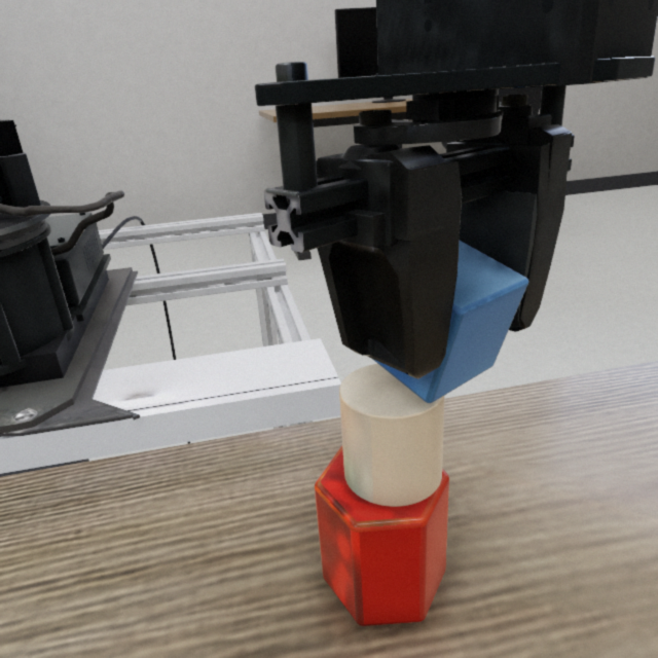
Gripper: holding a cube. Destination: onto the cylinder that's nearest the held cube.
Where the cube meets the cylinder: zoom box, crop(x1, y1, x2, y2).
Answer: crop(230, 220, 530, 520)
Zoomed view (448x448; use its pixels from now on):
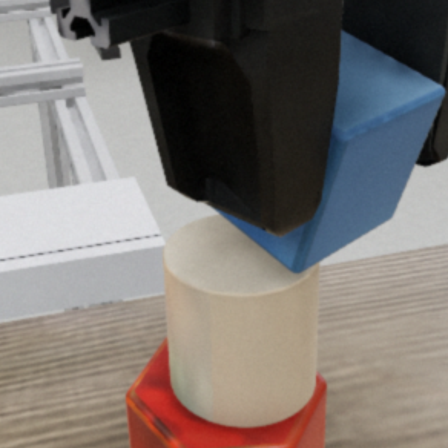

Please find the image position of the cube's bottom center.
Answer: [289, 203]

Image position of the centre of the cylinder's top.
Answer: [240, 248]

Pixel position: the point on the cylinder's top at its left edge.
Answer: [162, 247]

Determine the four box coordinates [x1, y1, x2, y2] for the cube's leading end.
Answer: [184, 142, 394, 279]

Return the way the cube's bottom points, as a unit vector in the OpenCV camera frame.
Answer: [-0.14, 0.79, 0.60]

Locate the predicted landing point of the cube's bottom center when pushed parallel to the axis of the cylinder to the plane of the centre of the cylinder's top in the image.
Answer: [289, 223]

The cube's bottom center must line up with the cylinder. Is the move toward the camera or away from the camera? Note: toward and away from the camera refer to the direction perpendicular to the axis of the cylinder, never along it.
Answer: toward

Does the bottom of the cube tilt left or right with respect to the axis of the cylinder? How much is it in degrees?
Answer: left, 13°

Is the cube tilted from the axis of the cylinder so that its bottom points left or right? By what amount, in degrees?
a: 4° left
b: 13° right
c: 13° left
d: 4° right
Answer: c

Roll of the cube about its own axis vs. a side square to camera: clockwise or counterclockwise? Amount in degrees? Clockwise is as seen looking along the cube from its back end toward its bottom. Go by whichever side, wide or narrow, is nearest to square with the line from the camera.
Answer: clockwise, 30°

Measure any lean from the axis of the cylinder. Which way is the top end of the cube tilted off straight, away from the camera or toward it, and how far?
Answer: Toward the camera, 11 degrees

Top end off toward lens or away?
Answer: toward
